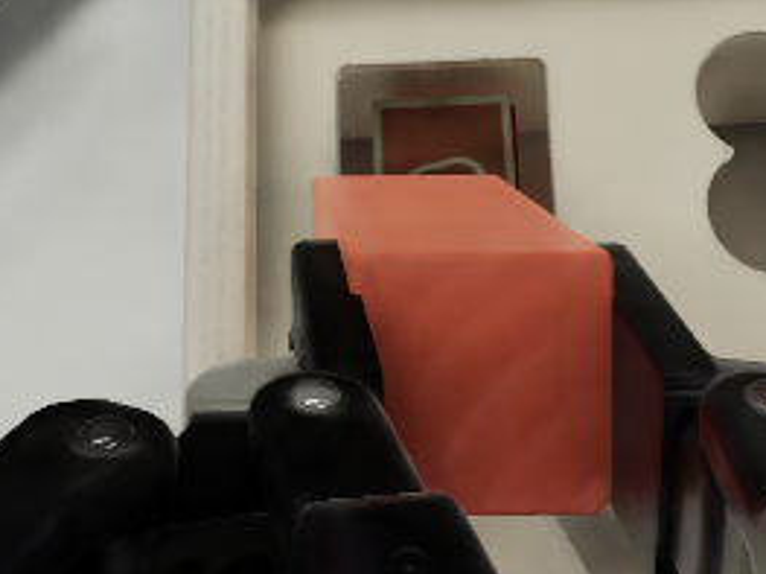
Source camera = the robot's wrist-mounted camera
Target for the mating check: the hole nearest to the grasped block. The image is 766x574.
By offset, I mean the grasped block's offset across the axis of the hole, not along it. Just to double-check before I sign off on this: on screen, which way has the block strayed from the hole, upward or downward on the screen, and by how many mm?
Downward, 18 mm
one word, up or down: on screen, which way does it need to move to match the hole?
up
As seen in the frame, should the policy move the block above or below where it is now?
Above
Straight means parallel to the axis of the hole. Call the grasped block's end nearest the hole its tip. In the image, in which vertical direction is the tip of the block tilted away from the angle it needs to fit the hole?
Up
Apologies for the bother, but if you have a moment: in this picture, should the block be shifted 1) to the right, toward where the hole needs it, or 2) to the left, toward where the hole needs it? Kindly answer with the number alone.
1
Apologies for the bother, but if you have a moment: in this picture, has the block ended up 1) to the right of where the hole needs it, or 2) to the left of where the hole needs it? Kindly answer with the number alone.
2
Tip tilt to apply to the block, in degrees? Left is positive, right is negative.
-10°
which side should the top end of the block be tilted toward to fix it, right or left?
left
